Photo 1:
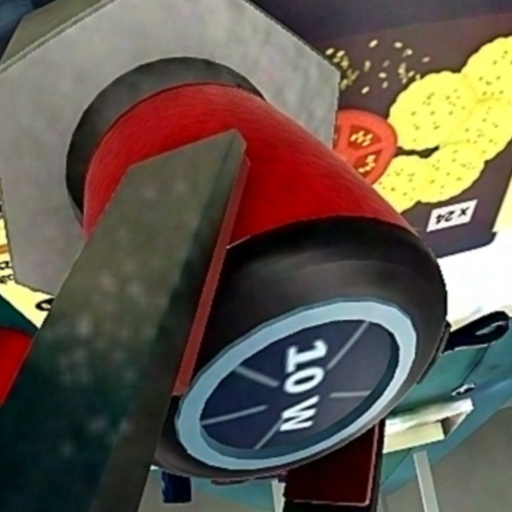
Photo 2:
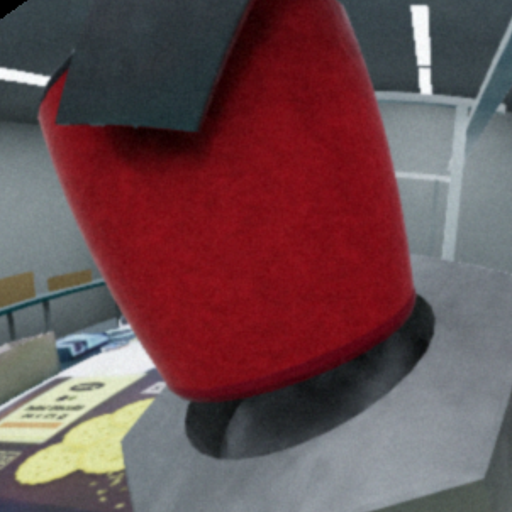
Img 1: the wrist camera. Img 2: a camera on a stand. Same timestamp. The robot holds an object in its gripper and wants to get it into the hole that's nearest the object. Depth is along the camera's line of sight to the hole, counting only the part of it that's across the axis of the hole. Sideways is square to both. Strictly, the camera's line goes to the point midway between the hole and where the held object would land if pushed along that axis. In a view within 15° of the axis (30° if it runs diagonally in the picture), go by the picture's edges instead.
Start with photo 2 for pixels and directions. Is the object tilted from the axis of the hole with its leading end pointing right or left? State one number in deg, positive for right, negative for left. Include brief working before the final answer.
Leading end at (286,327)
50 mm back along its center line: (227,164)
If it were straight, that would be at (201,176)
The difference has a component of 28.7 px right
At about 4.14 px/mm, that's 28.7 / 4.14 = 6.9 mm
Its tail end leans asin(6.9 / 50) = 8° that way, so its leading end points left
=> -8

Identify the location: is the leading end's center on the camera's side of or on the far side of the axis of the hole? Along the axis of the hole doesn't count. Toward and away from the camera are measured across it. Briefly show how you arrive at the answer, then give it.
Photo 2: leading end at (286,327), hole at (298,355)
Photo 1: leading end at (195,188), hole at (181,170)
Let g be the gap along the axis, d the offset away from photo 2's camera, and s the offset to the right in photo 2
s ≈ 0.9 mm
In photo 2 it looks 8.7 mm out along the axis: 0.9 g + 0.44 d = 8.7
In photo 1 it looks 7.6 mm out along the axis: 0.41 g + 0.91 d + 0.09 s = 7.6
Solving: g = 7.2 mm, d = 5.0 mm
=> Far side

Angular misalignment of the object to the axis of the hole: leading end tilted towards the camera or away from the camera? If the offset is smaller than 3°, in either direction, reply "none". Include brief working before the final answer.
If it were straight, the object would be seen about 68° from end-on
It's seen about 70° from end-on
Its tail end leans 70 - 68 = 2° away from the camera, so its leading end points towards the camera
=> none

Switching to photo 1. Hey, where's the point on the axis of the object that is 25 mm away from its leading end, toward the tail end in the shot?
(215,227)

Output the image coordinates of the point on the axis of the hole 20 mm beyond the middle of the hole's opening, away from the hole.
(199,190)

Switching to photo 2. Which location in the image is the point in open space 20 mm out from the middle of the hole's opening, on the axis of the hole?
(266,297)

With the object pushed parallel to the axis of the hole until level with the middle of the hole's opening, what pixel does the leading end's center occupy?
(297,347)

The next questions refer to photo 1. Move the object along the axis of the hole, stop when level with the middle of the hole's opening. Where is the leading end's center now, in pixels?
(189,181)
